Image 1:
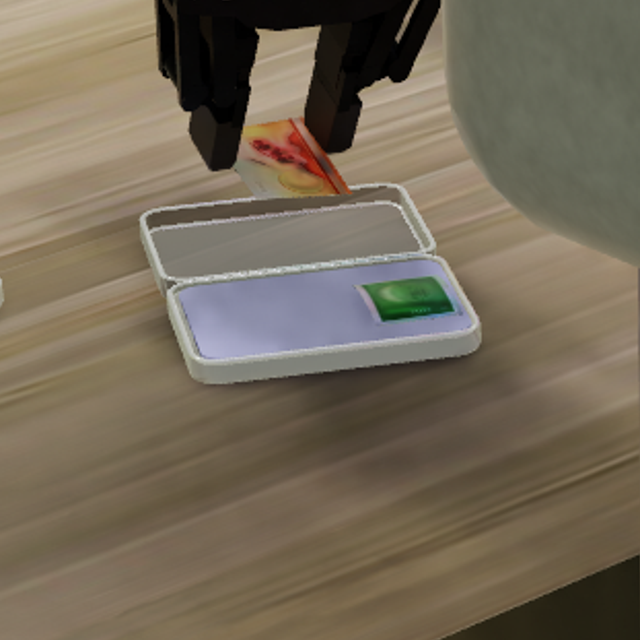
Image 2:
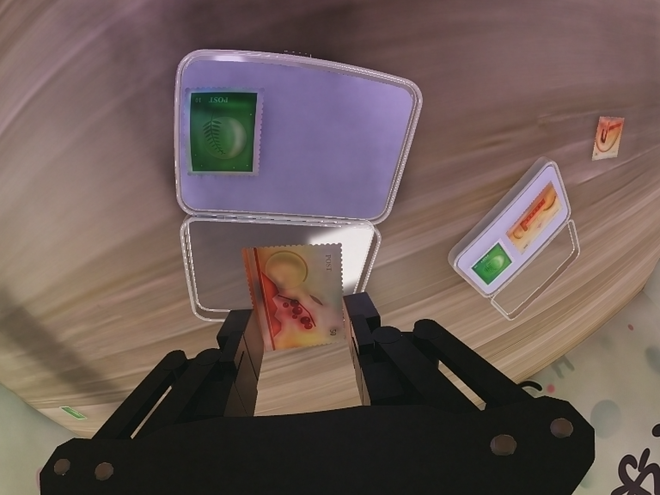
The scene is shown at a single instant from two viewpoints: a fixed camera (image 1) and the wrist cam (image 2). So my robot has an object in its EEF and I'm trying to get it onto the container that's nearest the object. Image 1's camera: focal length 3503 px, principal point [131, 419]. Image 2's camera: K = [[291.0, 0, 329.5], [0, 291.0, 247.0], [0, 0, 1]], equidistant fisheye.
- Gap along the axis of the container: 28.3 mm
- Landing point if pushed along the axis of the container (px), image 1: [284, 253]
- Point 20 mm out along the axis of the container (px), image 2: [289, 251]
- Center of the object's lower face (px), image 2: [297, 300]
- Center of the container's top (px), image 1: [302, 269]
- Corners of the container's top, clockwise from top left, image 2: [178, 46], [428, 82], [353, 321], [194, 321]
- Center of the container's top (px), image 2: [285, 219]
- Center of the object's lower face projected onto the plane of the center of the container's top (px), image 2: [290, 249]
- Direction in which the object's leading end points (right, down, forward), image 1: [-0.09, 0.81, 0.58]
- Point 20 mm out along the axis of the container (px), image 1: [299, 205]
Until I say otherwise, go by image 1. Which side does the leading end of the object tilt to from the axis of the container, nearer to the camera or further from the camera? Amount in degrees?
Further, 10.5°
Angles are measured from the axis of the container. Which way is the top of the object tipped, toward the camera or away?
toward
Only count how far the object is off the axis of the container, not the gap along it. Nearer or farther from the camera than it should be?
farther
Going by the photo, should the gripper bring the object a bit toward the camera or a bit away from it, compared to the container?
A bit toward the camera, 12.9 mm.
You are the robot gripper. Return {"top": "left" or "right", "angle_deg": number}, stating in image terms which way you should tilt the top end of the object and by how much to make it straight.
{"top": "left", "angle_deg": 9.4}
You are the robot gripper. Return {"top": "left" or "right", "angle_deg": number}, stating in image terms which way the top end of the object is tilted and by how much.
{"top": "right", "angle_deg": 9.4}
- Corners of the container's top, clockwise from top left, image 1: [135, 211], [400, 180], [487, 334], [192, 368]
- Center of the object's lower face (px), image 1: [279, 162]
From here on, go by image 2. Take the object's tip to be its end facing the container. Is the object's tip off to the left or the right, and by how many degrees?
The right, 5.0°
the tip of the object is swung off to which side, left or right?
right
